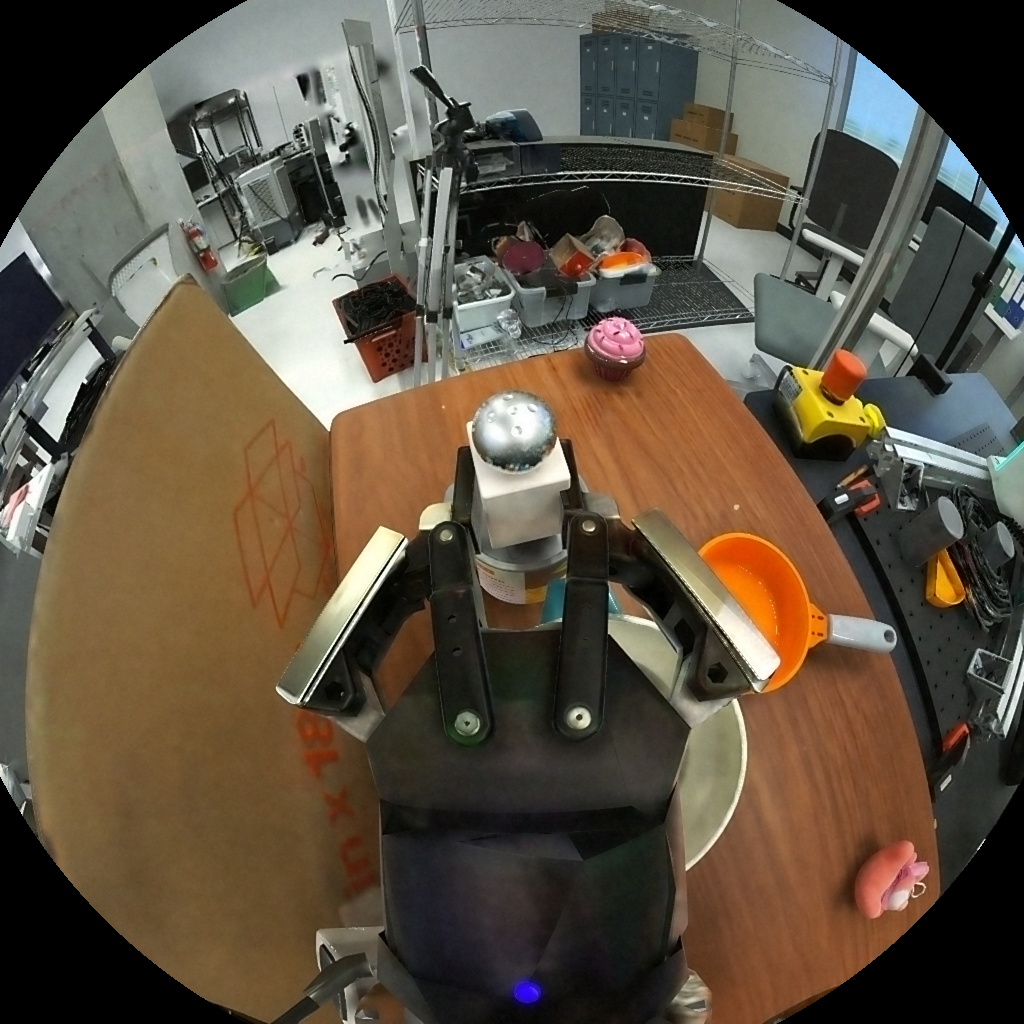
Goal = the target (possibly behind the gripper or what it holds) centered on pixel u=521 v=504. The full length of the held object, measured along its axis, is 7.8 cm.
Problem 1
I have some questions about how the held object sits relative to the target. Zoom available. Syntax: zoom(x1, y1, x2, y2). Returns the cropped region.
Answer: zoom(310, 300, 680, 670)
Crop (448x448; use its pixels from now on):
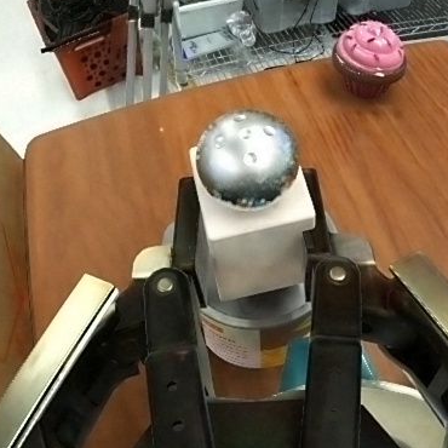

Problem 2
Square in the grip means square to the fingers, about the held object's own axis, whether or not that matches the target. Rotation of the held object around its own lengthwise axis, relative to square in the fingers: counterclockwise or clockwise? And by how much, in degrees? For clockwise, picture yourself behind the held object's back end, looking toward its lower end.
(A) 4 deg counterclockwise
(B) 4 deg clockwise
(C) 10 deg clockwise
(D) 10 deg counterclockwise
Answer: D

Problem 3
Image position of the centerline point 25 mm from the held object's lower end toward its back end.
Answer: (253, 223)

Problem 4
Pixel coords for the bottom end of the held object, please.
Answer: (256, 248)

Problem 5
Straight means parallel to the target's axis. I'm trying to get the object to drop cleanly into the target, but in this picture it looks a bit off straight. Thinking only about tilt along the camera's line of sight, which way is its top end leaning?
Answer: Toward the camera

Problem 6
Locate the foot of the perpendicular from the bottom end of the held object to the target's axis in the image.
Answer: (256, 242)

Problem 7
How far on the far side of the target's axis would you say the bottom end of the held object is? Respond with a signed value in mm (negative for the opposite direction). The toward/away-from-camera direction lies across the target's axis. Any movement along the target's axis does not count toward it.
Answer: -2.7

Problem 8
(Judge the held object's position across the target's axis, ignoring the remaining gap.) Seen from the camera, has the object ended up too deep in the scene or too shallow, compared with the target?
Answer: Too shallow

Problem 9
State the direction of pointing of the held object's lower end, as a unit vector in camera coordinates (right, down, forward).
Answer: [0.06, 0.31, 0.95]

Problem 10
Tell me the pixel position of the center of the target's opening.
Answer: (256, 248)

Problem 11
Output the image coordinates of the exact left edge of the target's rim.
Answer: (180, 253)

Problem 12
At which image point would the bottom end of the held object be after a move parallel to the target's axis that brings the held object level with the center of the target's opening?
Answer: (256, 254)
